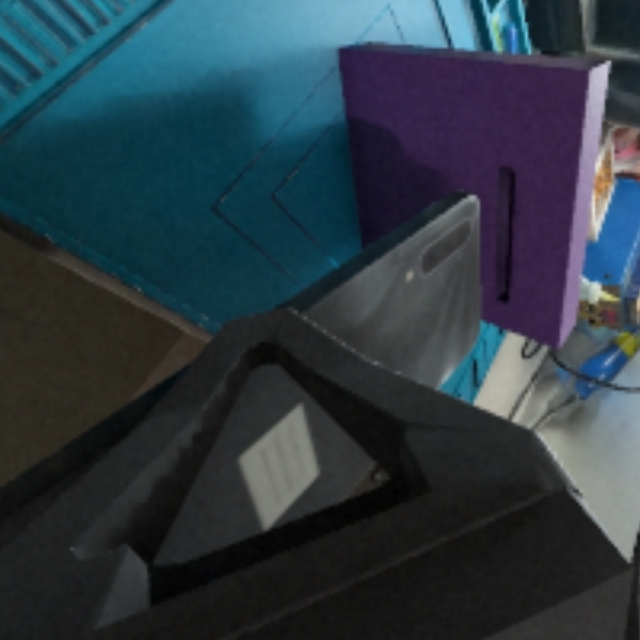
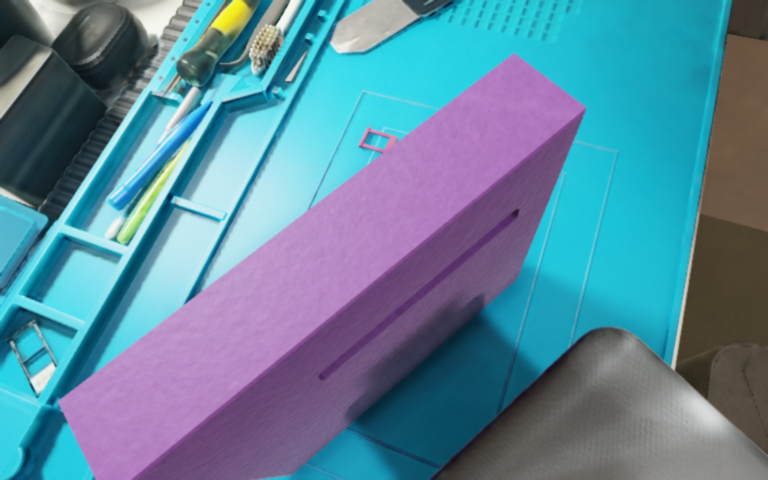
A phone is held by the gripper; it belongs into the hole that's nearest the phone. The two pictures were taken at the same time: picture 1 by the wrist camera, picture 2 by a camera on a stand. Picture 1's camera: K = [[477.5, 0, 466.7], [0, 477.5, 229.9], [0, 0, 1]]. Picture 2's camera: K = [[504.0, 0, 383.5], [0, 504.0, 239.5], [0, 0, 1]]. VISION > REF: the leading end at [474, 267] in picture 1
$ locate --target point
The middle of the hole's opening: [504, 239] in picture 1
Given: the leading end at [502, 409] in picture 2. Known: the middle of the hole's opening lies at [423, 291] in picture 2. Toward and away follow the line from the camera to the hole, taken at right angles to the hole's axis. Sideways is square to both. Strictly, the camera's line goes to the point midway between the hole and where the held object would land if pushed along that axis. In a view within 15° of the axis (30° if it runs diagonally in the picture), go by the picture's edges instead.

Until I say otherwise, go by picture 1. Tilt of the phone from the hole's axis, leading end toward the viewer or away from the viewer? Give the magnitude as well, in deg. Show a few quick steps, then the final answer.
If it were straight, the phone would be seen about 43° from end-on
It's seen about 43° from end-on
Its rear end leans 43 - 43 = 0°
So: 0 deg

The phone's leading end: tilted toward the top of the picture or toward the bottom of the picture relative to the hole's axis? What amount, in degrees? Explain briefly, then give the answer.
Leading end at [474, 267]
50 mm back along its center line: [400, 336]
If it were straight, that would be at [399, 335]
The difference has a component of 1.1 px toward the bottom of the picture
At about 2.94 px/mm, that's 1.1 / 2.94 = 0.4 mm
Its rear end leans asin(0.4 / 50) = 0° that way
So: 0 deg

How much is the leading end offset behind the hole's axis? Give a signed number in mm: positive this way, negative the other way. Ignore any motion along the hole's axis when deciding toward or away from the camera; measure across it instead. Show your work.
Picture 1: leading end at [474, 267], hole at [504, 239]
Picture 2: leading end at [502, 409], hole at [423, 291]
Let g be the gap along the axis, d the offset away from picture 1's camera, and s the offset downward in picture 1
s ≈ 0.1 mm
In picture 1 it looks 17.1 mm out along the axis: 0.62 g + 0.78 d = 17.1
In picture 2 it looks 35.0 mm out along the axis: 0.97 g + 0.18 d - 0.16 s = 35.0
Solving: g = 37.6 mm, d = -7.9 mm
So: -7.9

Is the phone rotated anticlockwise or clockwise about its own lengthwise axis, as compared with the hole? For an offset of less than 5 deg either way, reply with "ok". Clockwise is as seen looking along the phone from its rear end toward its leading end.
ok
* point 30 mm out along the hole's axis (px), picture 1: [473, 268]
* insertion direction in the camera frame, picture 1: [0.52, -0.41, 0.75]
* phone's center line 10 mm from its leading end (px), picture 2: [532, 442]
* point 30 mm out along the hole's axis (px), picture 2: [497, 372]
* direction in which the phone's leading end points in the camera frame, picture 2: [-0.63, -0.68, 0.37]
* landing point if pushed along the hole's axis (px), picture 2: [405, 300]
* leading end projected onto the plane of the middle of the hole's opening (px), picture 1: [514, 230]
